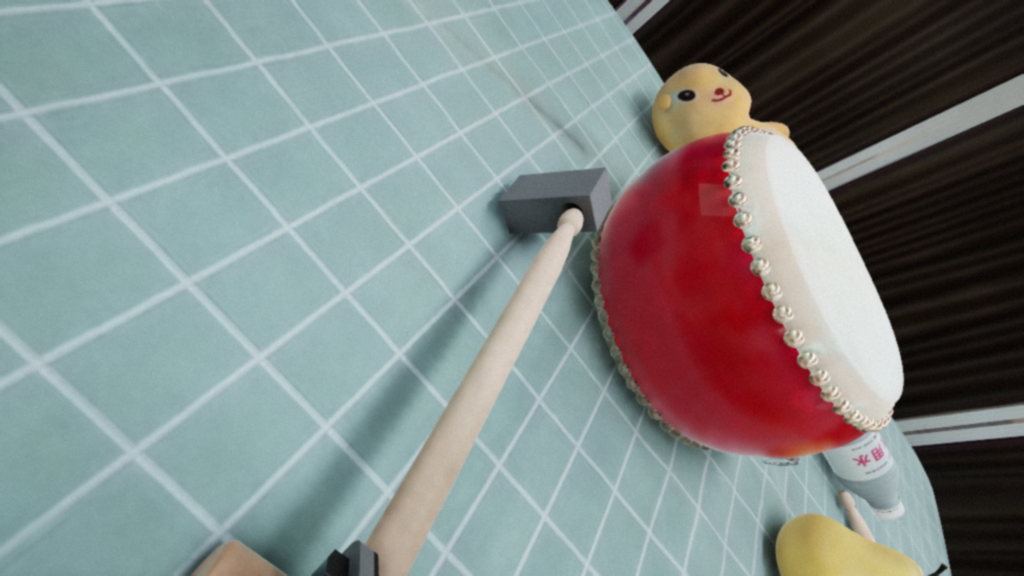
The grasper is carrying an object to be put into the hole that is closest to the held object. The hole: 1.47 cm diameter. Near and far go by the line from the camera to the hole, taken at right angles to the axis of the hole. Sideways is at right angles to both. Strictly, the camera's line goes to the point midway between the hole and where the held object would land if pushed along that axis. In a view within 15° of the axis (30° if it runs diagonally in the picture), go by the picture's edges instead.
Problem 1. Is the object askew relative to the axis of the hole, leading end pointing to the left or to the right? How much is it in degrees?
left, 1°

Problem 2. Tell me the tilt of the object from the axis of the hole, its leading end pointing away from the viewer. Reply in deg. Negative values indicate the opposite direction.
1

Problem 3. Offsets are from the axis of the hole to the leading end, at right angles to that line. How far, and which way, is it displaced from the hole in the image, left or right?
2 mm right

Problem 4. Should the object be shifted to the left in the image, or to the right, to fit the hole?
It should be shifted to the left.
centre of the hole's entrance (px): [571, 213]
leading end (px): [575, 213]
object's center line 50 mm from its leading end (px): [549, 262]
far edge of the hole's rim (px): [566, 222]
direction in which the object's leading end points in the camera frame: [0.38, -0.63, 0.68]
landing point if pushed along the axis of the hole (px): [576, 212]
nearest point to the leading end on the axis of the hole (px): [571, 214]
